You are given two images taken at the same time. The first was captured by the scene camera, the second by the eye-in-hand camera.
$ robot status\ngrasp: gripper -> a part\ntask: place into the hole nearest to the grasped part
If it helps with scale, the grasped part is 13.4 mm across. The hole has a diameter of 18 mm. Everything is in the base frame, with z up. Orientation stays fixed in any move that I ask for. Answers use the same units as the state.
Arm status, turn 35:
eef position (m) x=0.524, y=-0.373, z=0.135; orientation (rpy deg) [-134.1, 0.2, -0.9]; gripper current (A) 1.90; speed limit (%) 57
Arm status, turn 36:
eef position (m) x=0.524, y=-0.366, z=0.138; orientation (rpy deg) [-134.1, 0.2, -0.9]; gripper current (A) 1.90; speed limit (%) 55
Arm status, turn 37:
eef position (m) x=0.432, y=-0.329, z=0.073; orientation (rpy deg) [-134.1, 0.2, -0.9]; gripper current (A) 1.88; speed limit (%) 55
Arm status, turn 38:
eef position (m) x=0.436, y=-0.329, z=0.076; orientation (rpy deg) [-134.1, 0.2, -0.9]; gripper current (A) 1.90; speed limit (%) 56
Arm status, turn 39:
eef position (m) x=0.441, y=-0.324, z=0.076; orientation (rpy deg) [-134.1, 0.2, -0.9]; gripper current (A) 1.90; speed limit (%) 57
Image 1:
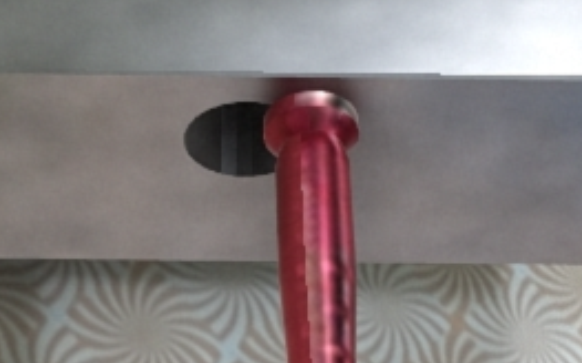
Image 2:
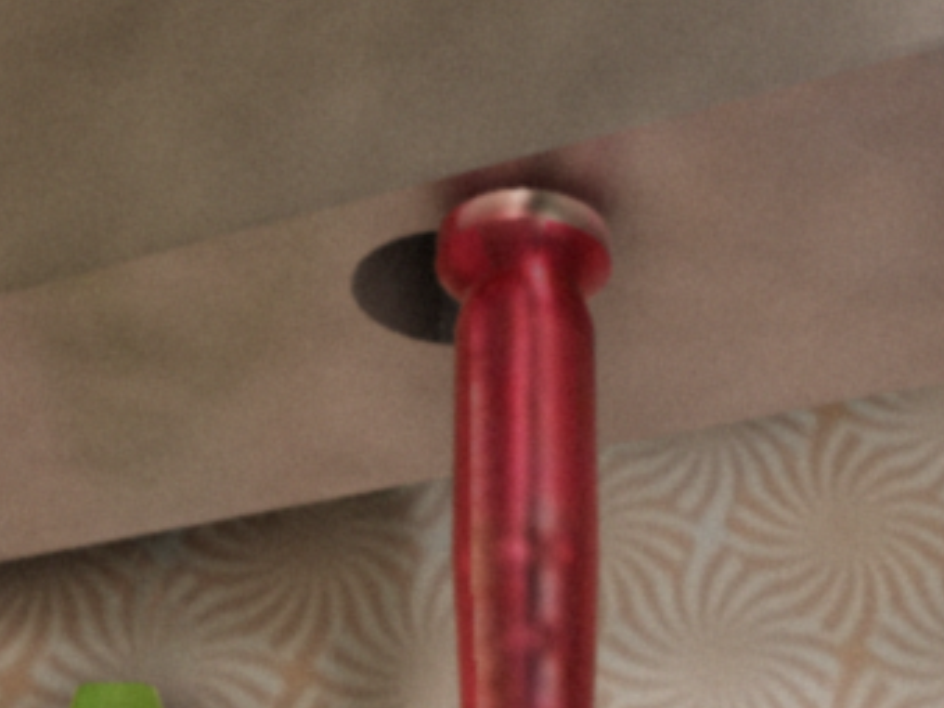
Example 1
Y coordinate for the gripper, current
-0.324 m
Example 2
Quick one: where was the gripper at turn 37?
x=0.432, y=-0.329, z=0.073
